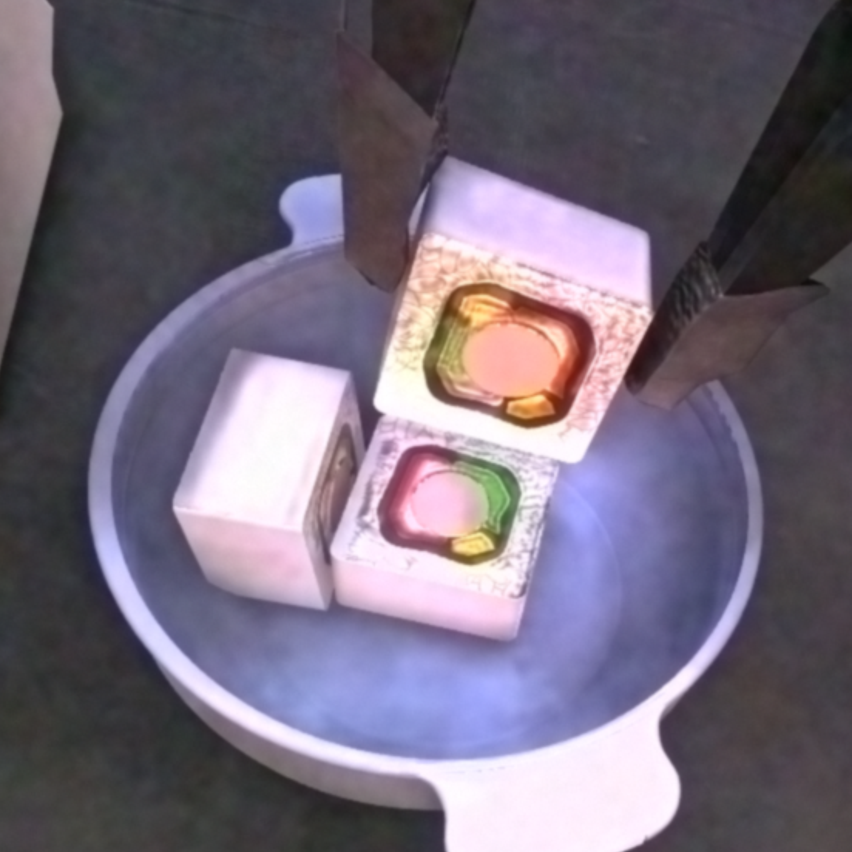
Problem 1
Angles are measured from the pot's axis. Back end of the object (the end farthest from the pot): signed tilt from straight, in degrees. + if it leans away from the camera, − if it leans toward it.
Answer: 11°
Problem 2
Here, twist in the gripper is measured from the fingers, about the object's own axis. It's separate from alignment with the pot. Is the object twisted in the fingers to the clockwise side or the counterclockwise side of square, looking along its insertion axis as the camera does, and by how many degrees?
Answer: the counterclockwise side, 5 degrees
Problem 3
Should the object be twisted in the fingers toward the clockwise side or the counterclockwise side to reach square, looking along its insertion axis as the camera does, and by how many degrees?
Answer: the clockwise side, 5 degrees
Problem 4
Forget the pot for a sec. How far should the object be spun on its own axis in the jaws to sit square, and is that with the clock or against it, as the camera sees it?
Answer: 5 degrees with the clock
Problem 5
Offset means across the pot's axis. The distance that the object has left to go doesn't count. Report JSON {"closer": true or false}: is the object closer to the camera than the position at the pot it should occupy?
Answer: {"closer": false}
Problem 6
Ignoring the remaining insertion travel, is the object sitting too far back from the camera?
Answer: Yes.
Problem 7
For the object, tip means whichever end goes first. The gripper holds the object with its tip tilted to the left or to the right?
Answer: The tip is tilted to the left.
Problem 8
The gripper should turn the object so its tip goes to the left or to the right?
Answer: So the tip goes to the right.
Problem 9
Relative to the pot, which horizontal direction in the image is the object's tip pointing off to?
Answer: Left
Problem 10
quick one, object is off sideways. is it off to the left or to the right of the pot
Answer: to the right
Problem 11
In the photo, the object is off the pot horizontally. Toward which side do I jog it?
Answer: The left side
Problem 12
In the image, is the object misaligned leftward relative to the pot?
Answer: No
